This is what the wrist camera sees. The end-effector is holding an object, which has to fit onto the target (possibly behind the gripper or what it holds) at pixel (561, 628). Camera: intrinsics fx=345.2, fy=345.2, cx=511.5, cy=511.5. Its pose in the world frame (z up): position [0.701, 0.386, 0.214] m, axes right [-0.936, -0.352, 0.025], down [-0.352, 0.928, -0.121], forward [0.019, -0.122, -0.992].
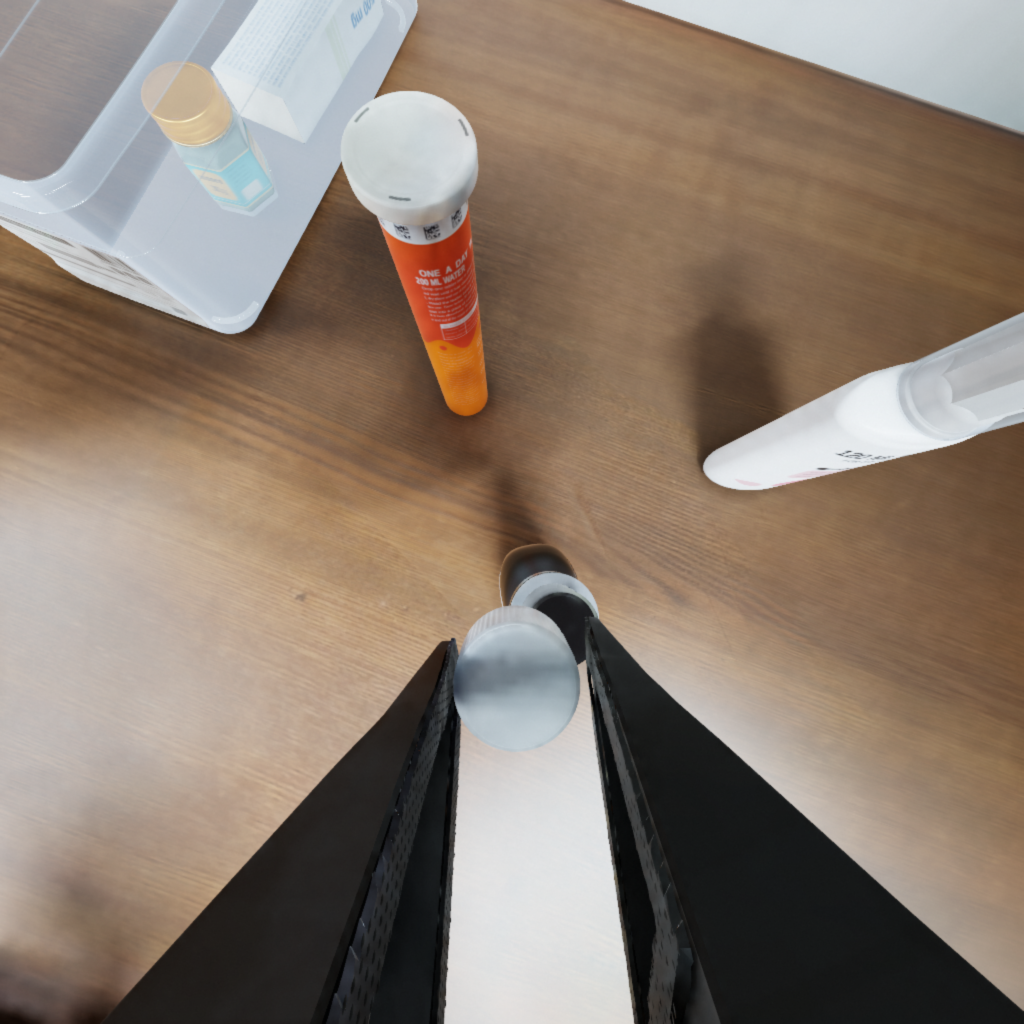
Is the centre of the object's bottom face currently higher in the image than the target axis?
No
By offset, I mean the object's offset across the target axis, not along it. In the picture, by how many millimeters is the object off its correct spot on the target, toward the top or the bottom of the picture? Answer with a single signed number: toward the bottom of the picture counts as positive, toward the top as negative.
+7.8 mm
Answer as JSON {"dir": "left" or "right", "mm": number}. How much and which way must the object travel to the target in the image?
{"dir": "right", "mm": 13.6}
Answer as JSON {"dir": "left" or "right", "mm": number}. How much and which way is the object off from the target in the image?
{"dir": "left", "mm": 13.6}
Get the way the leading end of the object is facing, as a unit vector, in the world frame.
[0.03, -0.08, -1.00]
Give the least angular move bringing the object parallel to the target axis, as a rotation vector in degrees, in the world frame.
[4, 2, 0]
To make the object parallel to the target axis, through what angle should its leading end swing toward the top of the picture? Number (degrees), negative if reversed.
-5
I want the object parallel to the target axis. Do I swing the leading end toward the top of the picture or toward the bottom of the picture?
Down
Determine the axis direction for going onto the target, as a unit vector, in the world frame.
[0.00, 0.00, -1.00]
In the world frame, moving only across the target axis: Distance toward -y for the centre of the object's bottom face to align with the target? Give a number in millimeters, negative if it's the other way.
12.1
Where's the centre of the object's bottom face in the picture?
[514, 660]
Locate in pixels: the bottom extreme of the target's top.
[562, 668]
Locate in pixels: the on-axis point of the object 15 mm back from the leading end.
[516, 685]
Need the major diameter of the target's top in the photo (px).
80 px
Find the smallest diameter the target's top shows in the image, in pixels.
75 px
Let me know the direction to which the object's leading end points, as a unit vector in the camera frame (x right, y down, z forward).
[-0.02, 0.04, 1.00]
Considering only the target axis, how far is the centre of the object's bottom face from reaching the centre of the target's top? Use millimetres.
Hard to tell when looking along the axis: about 0 to 8 mm. A look from the side would settle it.
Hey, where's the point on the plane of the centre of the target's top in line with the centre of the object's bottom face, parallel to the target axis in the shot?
[514, 656]
